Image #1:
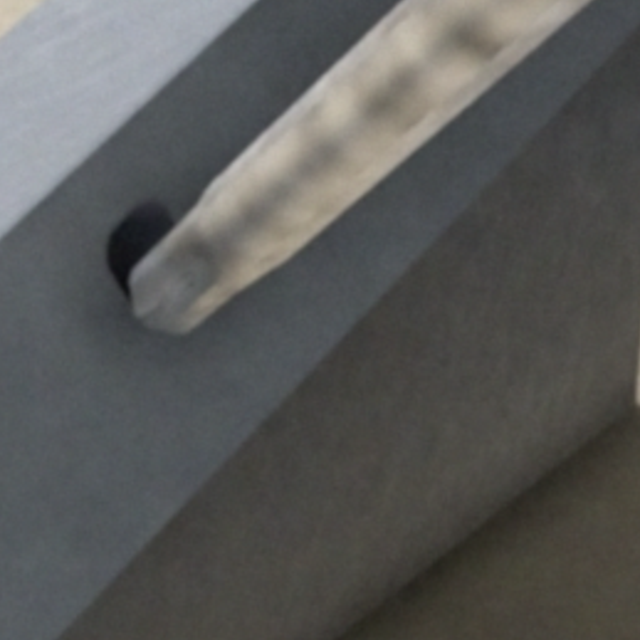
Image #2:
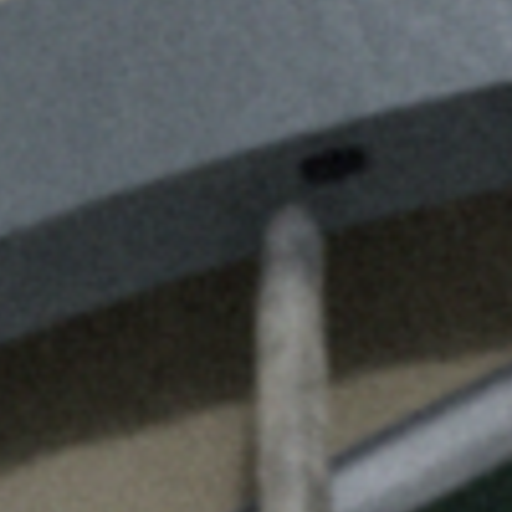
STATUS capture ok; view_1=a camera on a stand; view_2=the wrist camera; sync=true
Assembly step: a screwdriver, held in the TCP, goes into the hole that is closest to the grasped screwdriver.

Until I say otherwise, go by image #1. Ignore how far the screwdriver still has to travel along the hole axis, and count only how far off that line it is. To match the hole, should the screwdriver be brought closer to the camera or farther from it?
Farther
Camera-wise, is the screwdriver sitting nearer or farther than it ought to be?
nearer
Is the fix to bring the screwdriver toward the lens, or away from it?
Away from the lens, 3.9 mm.
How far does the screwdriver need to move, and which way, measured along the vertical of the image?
3.3 mm toward the top
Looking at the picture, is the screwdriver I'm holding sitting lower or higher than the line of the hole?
lower
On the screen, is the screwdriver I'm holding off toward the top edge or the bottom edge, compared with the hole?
bottom
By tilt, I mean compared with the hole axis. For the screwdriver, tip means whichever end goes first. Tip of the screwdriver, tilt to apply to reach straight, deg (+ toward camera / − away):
19°
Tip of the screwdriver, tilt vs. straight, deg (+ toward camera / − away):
-19°
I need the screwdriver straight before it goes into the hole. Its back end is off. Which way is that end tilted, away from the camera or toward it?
Toward the camera.
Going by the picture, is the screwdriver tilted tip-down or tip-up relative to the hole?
tip-down
